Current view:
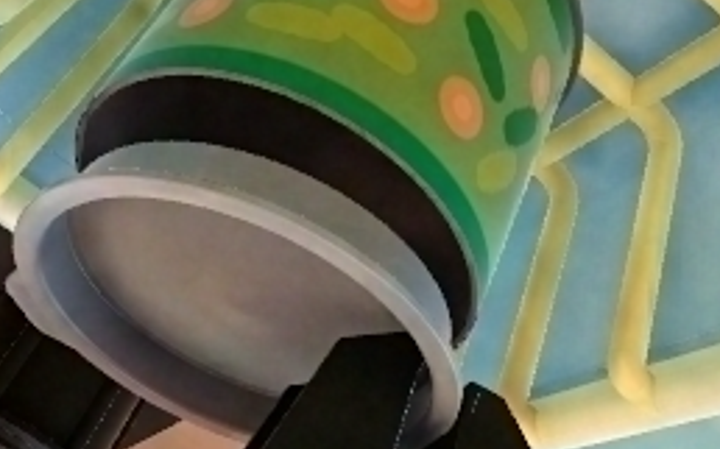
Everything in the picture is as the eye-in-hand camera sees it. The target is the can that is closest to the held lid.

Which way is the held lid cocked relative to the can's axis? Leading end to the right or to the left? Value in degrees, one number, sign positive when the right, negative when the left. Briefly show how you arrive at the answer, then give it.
Leading end at (254, 286)
10 mm back along its center line: (228, 341)
If it were straight, that would be at (224, 339)
The difference has a component of 5.0 px to the right
At about 7.13 px/mm, that's 5.0 / 7.13 = 0.7 mm
Its back end leans asin(0.7 / 10) = 4° that way, so its leading end points to the left
Answer: -4
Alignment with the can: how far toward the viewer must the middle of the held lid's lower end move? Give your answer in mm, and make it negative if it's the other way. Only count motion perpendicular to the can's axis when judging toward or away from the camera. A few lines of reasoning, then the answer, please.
Leading end at (254, 286), can at (267, 242)
Gap along the axis ≈ 5.3 mm
Pushed straight in, it lands at (269, 259)
Its miss has a component of 13.9 px away from the viewer
Scale that way ≈ 3.65 px/mm
Offset = 13.9 / 3.65 = 3.8 mm
Answer: +3.8
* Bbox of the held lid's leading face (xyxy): [70, 139, 450, 397]
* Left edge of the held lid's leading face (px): (71, 196)
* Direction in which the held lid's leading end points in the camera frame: [0.33, -0.76, 0.56]
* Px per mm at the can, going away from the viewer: 3.7
